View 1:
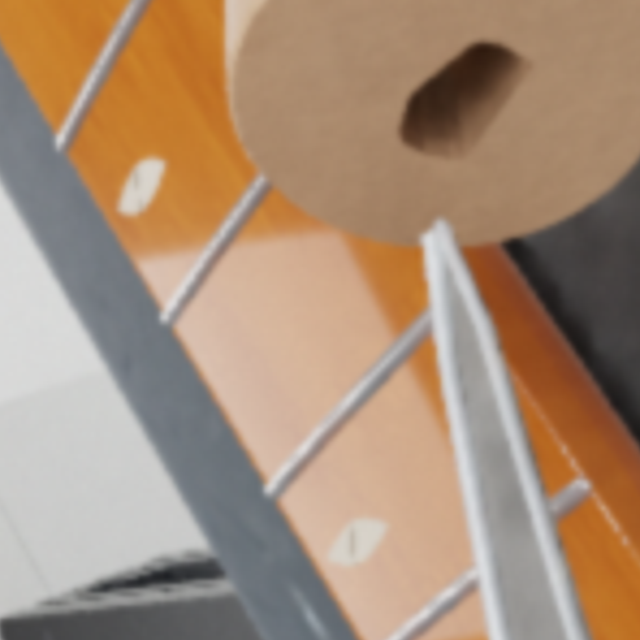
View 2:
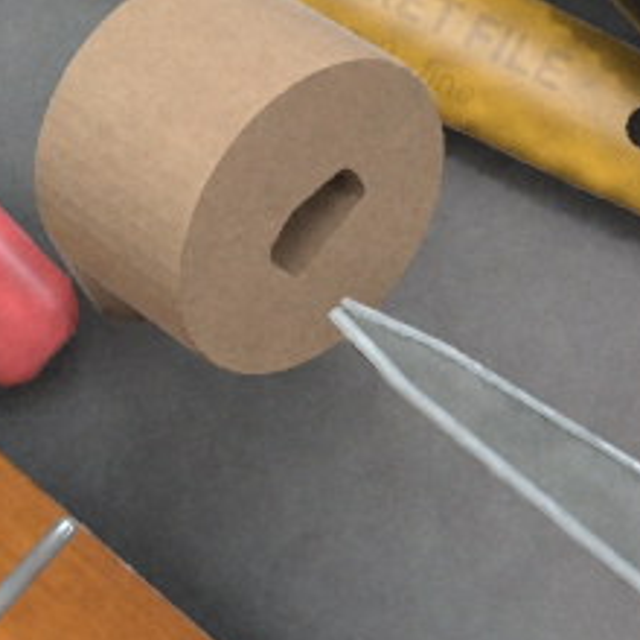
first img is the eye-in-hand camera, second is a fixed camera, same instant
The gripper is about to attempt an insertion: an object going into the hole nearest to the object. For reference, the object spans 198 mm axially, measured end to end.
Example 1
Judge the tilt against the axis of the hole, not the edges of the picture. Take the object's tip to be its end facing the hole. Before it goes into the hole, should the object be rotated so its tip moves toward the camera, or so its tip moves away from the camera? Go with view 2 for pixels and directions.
It should be rotated so its tip moves away from the camera.

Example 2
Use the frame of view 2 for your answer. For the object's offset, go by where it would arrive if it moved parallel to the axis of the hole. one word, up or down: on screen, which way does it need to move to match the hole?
up
